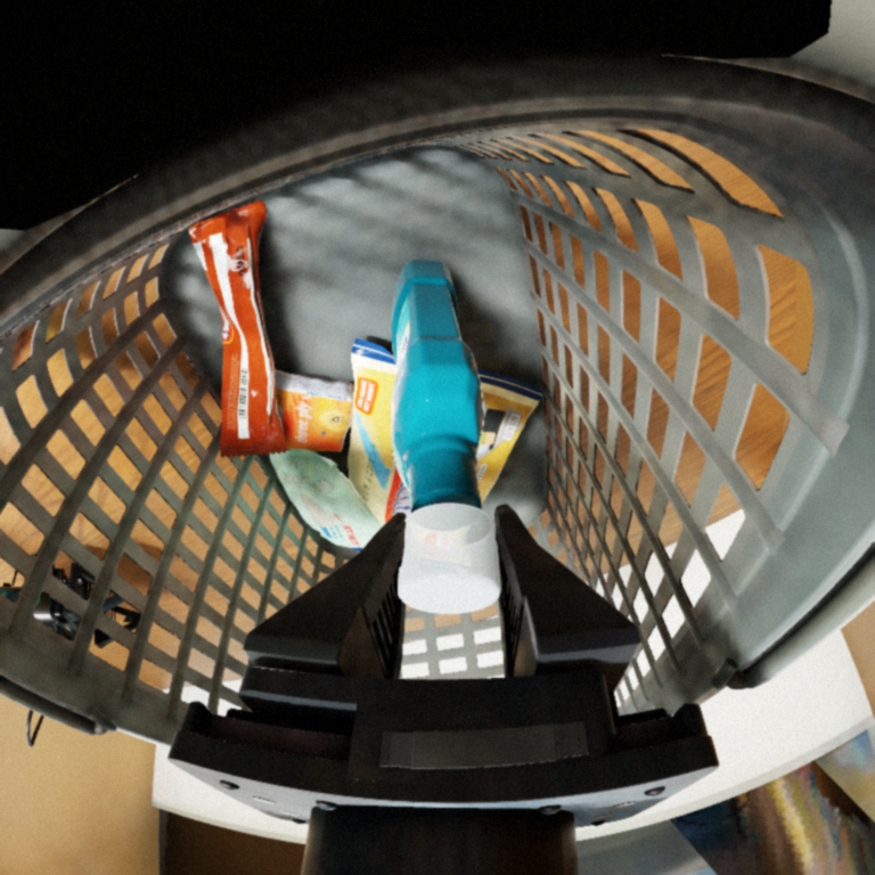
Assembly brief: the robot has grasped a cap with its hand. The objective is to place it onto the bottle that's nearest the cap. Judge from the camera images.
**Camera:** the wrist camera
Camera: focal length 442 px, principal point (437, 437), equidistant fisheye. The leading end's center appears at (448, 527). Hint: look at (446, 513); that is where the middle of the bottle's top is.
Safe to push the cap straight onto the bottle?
Not yet. Swing the cap's back end 6° right and 4° towards the camera, pivoting on its leading end. Then guide it straight on.
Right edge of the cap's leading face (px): (495, 525)
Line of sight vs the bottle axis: 53°
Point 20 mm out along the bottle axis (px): (452, 559)
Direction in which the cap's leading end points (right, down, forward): [0.01, -0.74, 0.67]
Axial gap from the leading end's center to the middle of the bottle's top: 6.6 mm
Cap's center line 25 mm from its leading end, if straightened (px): (456, 590)
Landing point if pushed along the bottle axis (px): (447, 513)
